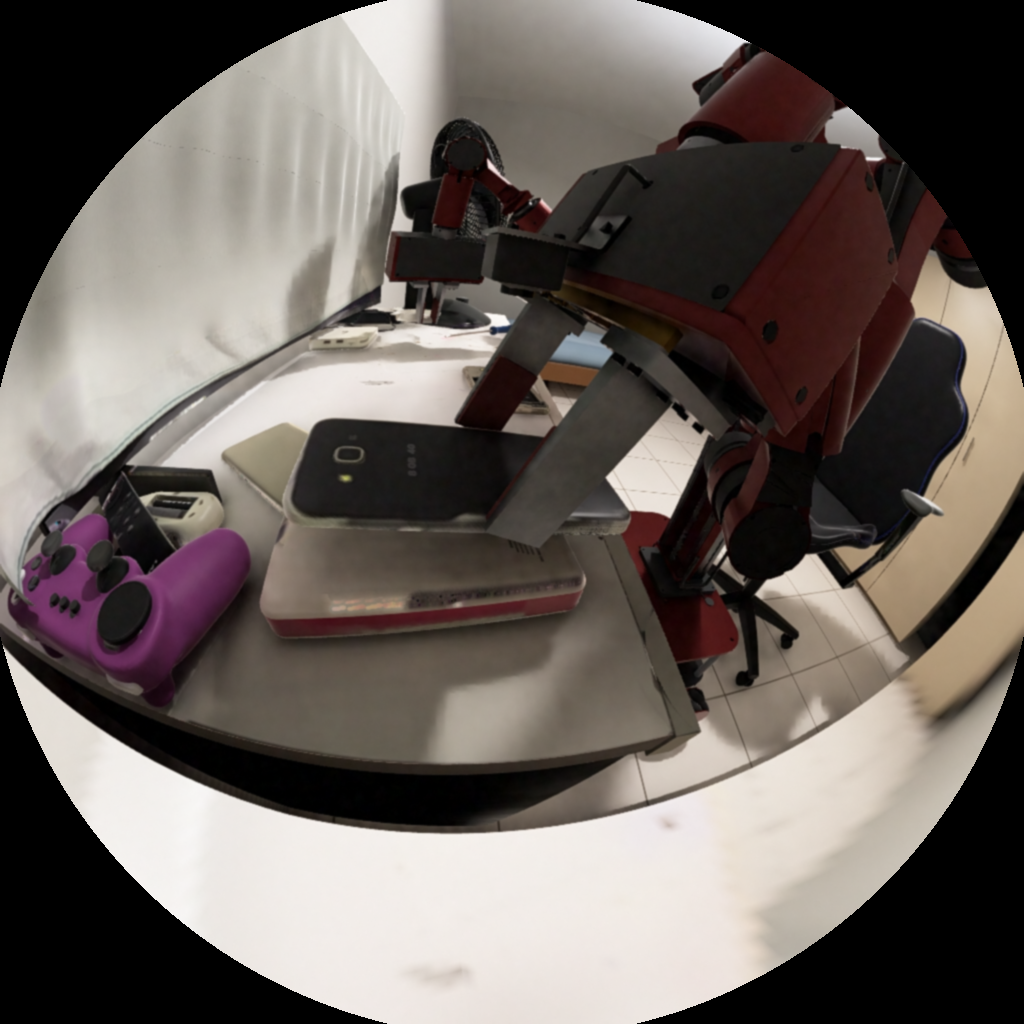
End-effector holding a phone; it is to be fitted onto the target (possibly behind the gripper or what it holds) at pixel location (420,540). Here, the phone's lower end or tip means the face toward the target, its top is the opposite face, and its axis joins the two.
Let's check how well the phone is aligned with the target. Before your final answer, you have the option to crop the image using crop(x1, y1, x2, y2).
crop(120, 220, 690, 790)
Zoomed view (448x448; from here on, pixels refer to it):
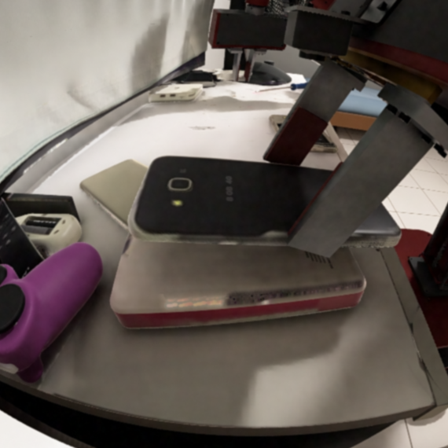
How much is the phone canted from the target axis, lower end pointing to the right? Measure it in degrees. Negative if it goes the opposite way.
-6
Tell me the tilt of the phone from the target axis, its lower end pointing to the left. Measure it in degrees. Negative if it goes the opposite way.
6
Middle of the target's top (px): [235, 251]
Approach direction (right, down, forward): [-0.15, 0.78, 0.61]
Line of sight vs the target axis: 47°
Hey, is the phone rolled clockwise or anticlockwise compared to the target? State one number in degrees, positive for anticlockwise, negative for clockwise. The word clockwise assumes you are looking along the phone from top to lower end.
-1
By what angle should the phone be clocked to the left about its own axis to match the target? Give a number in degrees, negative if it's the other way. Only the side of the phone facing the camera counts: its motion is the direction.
-1
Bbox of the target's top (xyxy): [110, 214, 365, 301]
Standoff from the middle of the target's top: 32 mm
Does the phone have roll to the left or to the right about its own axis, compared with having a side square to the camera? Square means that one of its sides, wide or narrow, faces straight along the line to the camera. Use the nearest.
Right
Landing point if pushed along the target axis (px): [266, 245]
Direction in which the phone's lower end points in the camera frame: [-0.25, 0.76, 0.59]
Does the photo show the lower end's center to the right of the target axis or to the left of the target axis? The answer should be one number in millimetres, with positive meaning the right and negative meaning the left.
19
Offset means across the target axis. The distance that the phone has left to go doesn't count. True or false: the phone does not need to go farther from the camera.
True
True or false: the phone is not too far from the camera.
False
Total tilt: 6°
